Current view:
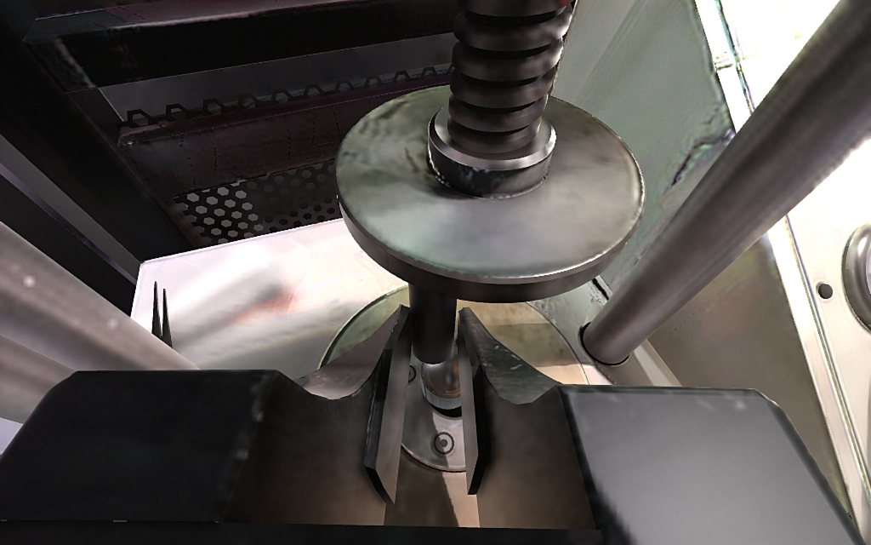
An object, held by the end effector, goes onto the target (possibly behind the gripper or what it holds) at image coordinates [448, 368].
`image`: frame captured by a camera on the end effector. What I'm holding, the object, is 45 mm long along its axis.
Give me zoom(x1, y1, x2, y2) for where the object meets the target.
zoom(340, 270, 500, 430)
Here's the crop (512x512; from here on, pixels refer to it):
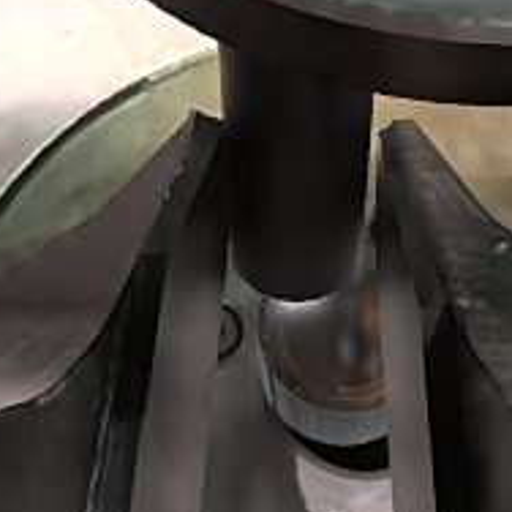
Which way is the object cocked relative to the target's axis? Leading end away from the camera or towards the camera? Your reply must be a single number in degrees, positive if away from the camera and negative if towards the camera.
-10
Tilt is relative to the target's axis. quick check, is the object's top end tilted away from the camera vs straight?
yes
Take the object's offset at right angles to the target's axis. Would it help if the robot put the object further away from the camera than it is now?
No
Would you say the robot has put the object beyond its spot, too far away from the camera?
Yes
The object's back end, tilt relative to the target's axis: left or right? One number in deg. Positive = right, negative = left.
-1
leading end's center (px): [296, 247]
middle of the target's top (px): [347, 316]
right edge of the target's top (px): [437, 323]
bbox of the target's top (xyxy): [258, 234, 436, 406]
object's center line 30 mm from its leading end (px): [297, 98]
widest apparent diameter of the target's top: 180 px
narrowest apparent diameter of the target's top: 171 px
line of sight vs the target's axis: 21°
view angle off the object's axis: 35°
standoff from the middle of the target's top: 4.3 mm
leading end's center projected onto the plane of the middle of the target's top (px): [295, 261]
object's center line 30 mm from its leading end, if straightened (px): [298, 136]
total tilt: 11°
